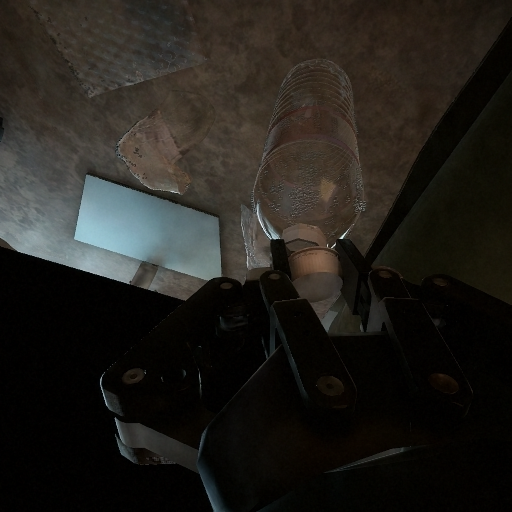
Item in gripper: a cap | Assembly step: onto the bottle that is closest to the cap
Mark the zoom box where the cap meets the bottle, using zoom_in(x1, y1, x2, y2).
zoom_in(270, 210, 390, 330)
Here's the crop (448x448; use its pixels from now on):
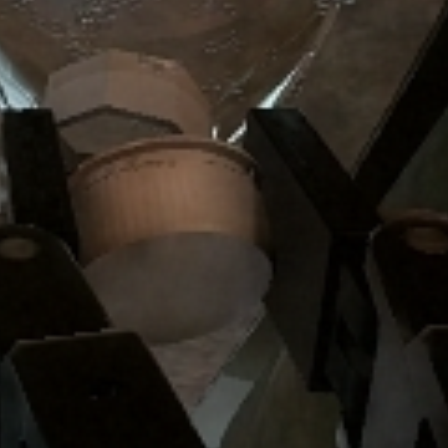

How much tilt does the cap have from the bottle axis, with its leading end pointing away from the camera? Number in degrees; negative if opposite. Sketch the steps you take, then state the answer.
Leading end at (151,206)
10 mm back along its center line: (166,267)
If it were straight, that would be at (147,264)
The difference has a component of 3.0 px away from the camera
At about 4.79 px/mm, that's 3.0 / 4.79 = 0.6 mm
Its rear end leans asin(0.6 / 10) = 3° that way, so its leading end points toward the camera
Final answer: -3

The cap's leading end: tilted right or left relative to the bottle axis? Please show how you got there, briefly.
Leading end at (151,206)
10 mm back along its center line: (166,267)
If it were straight, that would be at (147,264)
The difference has a component of 19.1 px right
At about 7.87 px/mm, that's 19.1 / 7.87 = 2.4 mm
Its rear end leans asin(2.4 / 10) = 14° that way, so its leading end points left
Final answer: Left

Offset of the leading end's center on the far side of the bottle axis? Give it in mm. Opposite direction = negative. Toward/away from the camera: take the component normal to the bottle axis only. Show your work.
Leading end at (151,206), bottle at (115,169)
Gap along the axis ≈ 5.8 mm
Pushed straight on, it lands at (153,174)
Its miss has a component of 1.6 px away from the camera
Scale that way ≈ 4.89 px/mm
Offset = 1.6 / 4.89 = 0.3 mm
Final answer: 0.3

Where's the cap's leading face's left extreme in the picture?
(38,218)

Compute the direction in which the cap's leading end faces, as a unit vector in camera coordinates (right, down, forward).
[-0.09, -0.78, 0.62]

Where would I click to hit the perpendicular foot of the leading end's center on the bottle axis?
(112,201)
